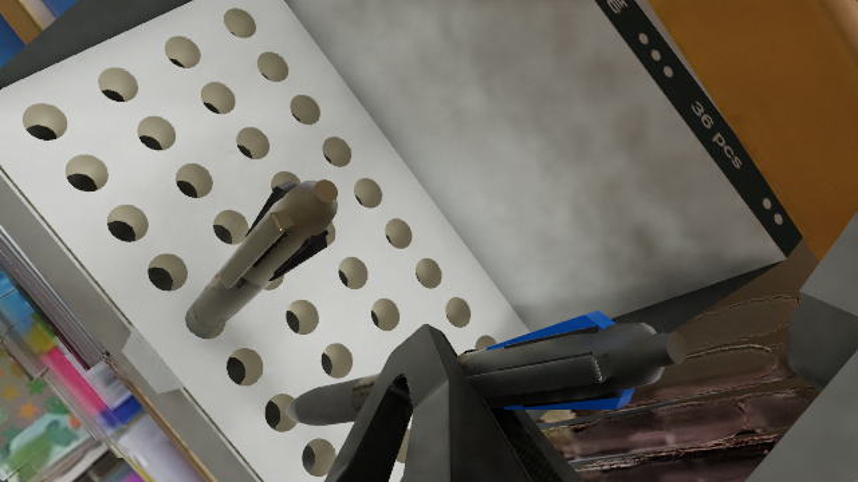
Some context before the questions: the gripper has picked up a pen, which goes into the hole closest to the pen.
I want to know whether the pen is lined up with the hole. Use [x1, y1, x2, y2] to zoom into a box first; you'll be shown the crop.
[220, 340, 360, 480]
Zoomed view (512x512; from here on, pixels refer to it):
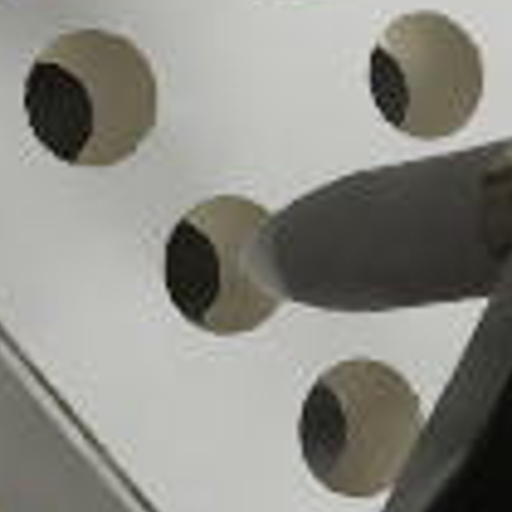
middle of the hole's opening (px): [228, 264]
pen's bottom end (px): [252, 260]
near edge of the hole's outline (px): [163, 277]
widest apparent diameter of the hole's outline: 141 px
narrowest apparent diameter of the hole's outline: 129 px
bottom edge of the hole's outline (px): [239, 334]
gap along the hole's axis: 10 mm
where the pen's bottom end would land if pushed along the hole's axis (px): [206, 269]
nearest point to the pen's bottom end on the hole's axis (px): [275, 255]
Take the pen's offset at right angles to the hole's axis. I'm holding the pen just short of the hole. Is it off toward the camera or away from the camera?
It's off toward the camera.
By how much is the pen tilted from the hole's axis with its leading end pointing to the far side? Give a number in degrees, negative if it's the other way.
-1
